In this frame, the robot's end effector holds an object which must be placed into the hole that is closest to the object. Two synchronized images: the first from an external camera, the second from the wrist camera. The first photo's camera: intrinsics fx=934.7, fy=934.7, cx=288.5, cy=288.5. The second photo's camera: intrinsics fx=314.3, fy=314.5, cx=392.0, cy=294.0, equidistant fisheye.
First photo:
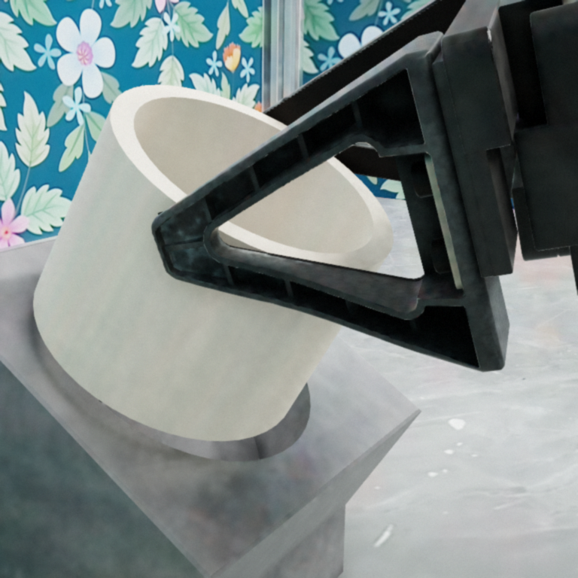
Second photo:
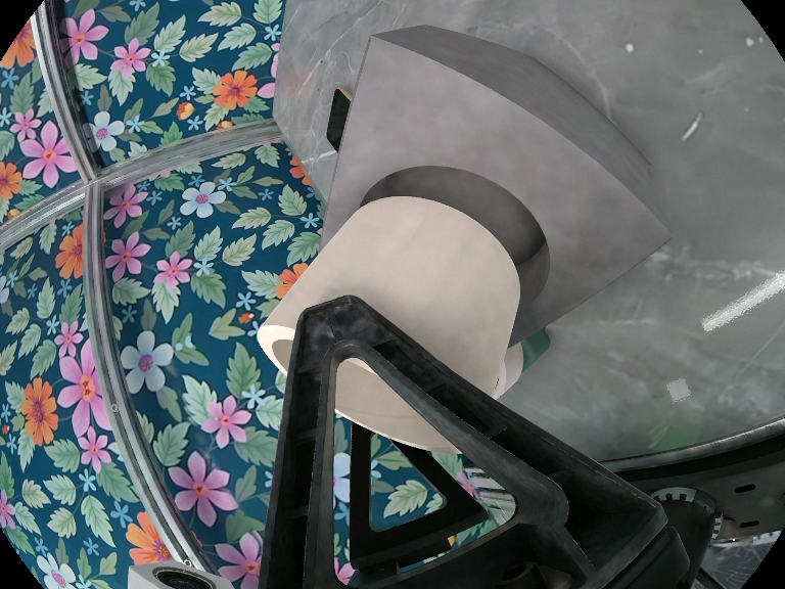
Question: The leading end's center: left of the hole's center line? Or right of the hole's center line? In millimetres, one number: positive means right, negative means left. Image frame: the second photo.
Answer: -4.8
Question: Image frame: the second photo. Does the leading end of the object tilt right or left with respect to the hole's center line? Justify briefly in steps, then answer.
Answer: Leading end at (425, 279)
50 mm back along its center line: (370, 381)
If it were straight, that would be at (375, 384)
The difference has a component of 5.9 px left
At about 2.94 px/mm, that's 5.9 / 2.94 = 2.0 mm
Its rear end leans asin(2.0 / 50) = 2° that way, so its leading end points right
Final answer: right
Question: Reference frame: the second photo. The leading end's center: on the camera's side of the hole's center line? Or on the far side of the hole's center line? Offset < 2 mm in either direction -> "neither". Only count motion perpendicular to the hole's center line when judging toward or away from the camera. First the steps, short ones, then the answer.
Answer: The second photo: leading end at (425, 279), hole at (447, 257)
The first photo: leading end at (170, 337), hole at (189, 352)
Let g be the gap along the axis, d the offset away from the second photo's camera, and s the offset to the right in the second photo
s ≈ -4.8 mm
In the second photo it looks 11.9 mm out along the axis: 0.73 g + 0.69 d + 0.02 s = 11.9
In the first photo it looks 1.0 mm out along the axis: 0.81 g - 0.57 d - 0.13 s = 1.0
Solving: g = 7.3 mm, d = 9.7 mm
Final answer: far side
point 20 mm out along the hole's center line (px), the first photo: (218, 303)
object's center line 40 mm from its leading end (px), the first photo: (228, 227)
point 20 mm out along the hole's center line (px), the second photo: (432, 293)
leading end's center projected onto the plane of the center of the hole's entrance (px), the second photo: (430, 267)
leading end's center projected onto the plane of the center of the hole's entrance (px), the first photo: (160, 354)
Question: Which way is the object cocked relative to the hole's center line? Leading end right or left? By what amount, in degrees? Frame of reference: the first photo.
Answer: right, 2 degrees
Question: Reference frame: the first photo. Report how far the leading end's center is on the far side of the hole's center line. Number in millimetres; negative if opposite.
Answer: -8.3
